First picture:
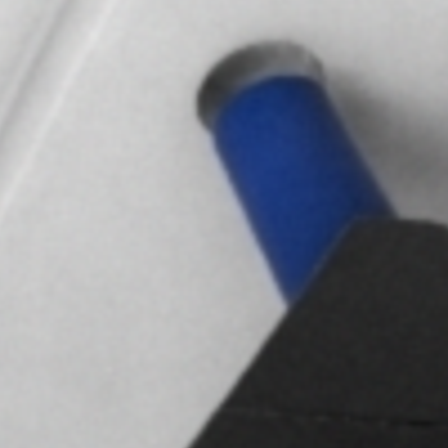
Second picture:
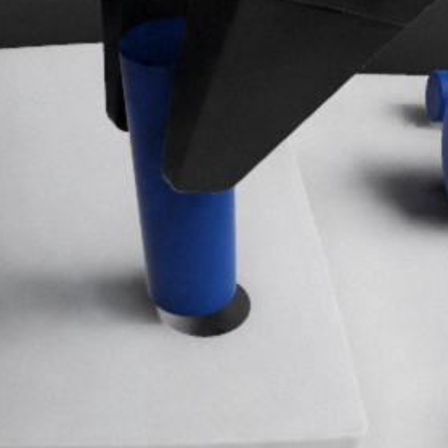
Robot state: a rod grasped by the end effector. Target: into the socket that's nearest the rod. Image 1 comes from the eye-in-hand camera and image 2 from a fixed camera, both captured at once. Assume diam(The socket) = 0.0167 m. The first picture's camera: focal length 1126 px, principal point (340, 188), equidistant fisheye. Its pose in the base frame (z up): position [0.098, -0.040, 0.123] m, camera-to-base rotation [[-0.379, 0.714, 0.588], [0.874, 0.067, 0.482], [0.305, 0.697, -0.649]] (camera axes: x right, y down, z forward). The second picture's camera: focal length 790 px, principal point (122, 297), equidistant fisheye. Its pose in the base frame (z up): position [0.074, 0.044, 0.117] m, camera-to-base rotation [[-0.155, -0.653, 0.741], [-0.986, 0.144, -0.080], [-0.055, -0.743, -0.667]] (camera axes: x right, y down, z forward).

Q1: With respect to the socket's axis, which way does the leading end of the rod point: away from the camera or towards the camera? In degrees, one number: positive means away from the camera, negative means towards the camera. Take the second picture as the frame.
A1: 3
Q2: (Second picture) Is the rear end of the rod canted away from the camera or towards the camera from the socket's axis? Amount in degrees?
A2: 3° towards
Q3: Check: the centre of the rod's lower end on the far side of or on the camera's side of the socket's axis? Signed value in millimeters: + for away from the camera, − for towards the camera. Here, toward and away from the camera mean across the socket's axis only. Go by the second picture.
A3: 1.9
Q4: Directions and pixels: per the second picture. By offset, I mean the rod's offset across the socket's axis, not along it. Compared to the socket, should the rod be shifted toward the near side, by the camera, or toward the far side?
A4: Toward the near side, 1.9 mm.
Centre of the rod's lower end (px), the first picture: (272, 122)
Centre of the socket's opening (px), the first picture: (262, 95)
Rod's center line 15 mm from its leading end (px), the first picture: (314, 203)
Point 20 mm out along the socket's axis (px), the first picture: (307, 207)
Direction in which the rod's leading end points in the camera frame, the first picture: [-0.37, -0.68, 0.64]
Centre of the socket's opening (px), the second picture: (203, 303)
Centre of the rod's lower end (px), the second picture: (192, 286)
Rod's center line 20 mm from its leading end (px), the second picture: (186, 198)
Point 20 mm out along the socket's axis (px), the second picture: (205, 213)
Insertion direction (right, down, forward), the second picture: [0.05, 0.74, 0.67]
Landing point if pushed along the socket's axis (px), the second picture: (192, 296)
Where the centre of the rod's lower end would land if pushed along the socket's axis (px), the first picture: (267, 110)
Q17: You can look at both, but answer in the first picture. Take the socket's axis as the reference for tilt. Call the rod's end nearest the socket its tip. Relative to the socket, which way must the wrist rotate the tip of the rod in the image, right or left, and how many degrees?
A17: Right, 4 degrees
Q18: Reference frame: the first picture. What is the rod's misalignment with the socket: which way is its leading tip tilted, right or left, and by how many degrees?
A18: Left, 4 degrees
